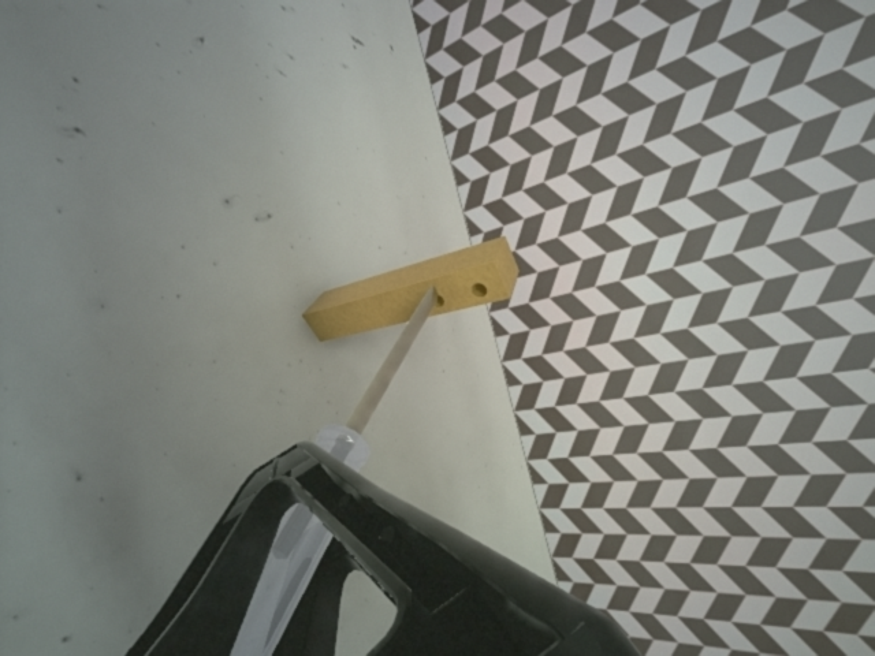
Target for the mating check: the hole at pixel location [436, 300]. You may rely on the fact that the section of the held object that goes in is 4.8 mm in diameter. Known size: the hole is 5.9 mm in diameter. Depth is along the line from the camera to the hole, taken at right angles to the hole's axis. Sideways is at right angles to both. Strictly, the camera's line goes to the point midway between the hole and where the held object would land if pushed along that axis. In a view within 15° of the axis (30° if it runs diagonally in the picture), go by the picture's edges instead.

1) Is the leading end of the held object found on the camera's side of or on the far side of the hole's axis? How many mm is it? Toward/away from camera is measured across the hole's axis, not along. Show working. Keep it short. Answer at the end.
Leading end at [435, 290], hole at [436, 300]
Gap along the axis ≈ 2.8 mm
Pushed straight in, it lands at [437, 286]
Its miss has a component of 12.9 px towards the camera
Scale that way ≈ 2.11 px/mm
Offset = 12.9 / 2.11 = 6.1 mm
=> camera's side, 6.1 mm
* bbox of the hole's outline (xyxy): [429, 294, 444, 307]
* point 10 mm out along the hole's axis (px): [428, 315]
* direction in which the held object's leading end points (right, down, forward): [0.31, -0.59, 0.75]
